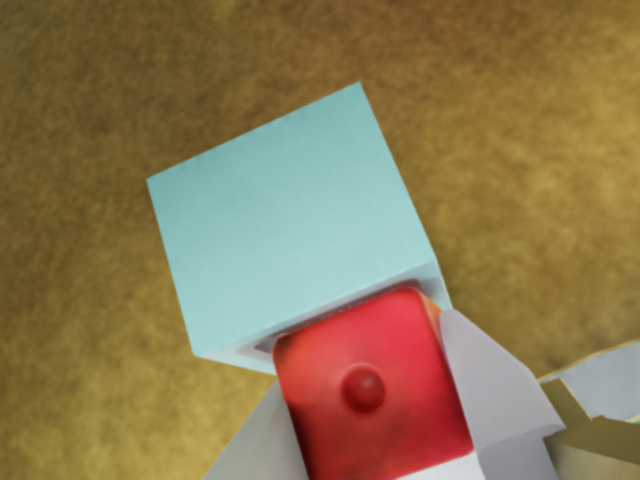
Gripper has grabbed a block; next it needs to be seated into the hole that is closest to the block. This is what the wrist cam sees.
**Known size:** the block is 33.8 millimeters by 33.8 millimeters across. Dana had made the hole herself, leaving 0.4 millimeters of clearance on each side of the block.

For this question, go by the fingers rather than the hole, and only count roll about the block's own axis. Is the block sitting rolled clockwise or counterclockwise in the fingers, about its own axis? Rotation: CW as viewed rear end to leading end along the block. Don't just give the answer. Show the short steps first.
Across its leading end, its midline runs from [294, 346] to [426, 292]
Square in the fingers, that would run from [292, 345] to [427, 294]
So it's rolled about 5° counterclockwise
=> Counterclockwise

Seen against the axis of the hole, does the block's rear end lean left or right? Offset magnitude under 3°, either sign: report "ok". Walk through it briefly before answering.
Leading end at [359, 320]
30 mm back along its center line: [405, 454]
If it were straight, that would be at [408, 453]
The difference has a component of 3.2 px left
At about 4.79 px/mm, that's 3.2 / 4.79 = 0.7 mm
Its rear end leans asin(0.7 / 30) = 1° that way, so its leading end points right
=> ok

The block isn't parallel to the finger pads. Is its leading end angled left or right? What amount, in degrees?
0°

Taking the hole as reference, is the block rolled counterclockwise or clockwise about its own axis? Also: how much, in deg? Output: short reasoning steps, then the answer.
Across its leading end, its midline runs from [294, 346] to [426, 292]
Matched to the hole, that would run from [292, 345] to [427, 294]
So it's rolled about 6° counterclockwise
=> Counterclockwise, 6°

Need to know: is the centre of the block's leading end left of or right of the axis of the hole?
Right

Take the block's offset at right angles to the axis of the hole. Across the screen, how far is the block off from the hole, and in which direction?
4.2 mm to the right

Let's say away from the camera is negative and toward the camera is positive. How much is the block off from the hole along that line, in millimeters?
+4.6 mm

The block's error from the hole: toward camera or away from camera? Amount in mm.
Toward camera, 4.6 mm.
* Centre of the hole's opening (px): [342, 328]
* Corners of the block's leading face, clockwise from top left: [264, 339], [410, 279], [439, 303], [319, 351]
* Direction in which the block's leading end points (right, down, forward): [-0.30, -0.89, 0.35]

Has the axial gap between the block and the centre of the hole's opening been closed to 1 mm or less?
Yes
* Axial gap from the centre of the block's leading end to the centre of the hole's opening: 0.5 mm
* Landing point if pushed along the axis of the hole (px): [358, 318]
